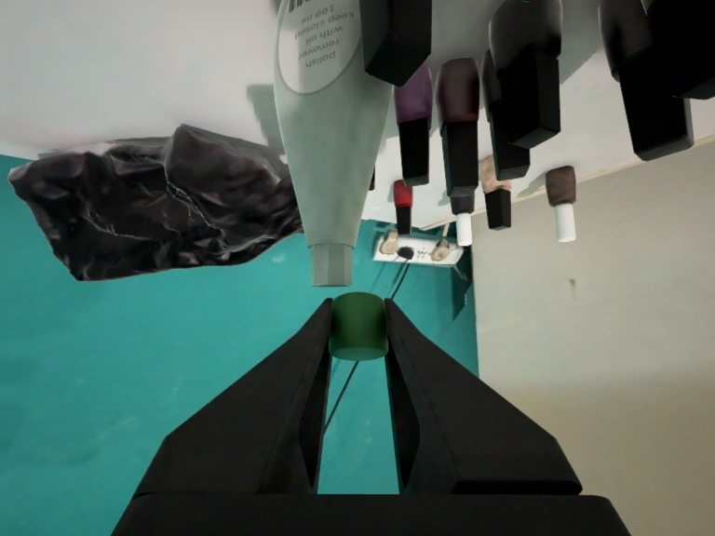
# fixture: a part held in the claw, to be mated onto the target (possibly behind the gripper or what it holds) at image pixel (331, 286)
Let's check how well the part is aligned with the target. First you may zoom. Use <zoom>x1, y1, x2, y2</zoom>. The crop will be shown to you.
<zoom>290, 240, 470, 420</zoom>
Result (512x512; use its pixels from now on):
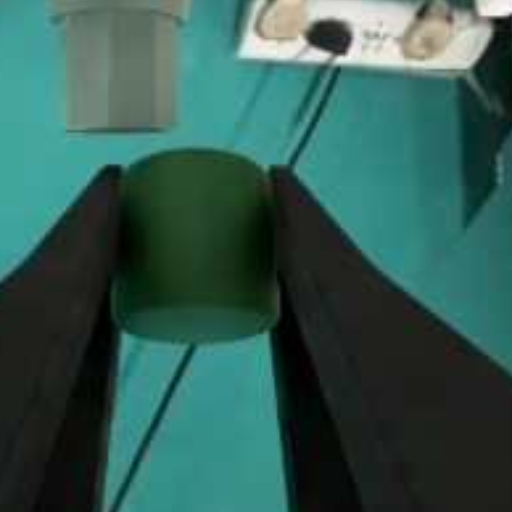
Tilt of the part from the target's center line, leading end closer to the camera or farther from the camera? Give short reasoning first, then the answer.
If it were straight, the part would be seen about 91° from end-on
It's seen about 65° from end-on
Its back end leans 91 - 65 = 26° closer to the camera, so its leading end points farther from the camera
So: farther
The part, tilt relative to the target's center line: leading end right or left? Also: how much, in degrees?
right, 2 deg
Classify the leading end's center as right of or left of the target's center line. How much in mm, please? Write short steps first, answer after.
Leading end at (194, 178), target at (118, 131)
Gap along the axis ≈ 7.2 mm
Pushed straight on, it lands at (194, 130)
Its miss has a component of 75.9 px right
Scale that way ≈ 6.58 px/mm
Offset = 75.9 / 6.58 = 11.5 mm
So: right, 11.5 mm
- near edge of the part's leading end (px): (199, 142)
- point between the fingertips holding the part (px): (195, 195)
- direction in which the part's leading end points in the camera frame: [0.00, -0.84, 0.54]
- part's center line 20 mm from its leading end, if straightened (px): (196, 315)
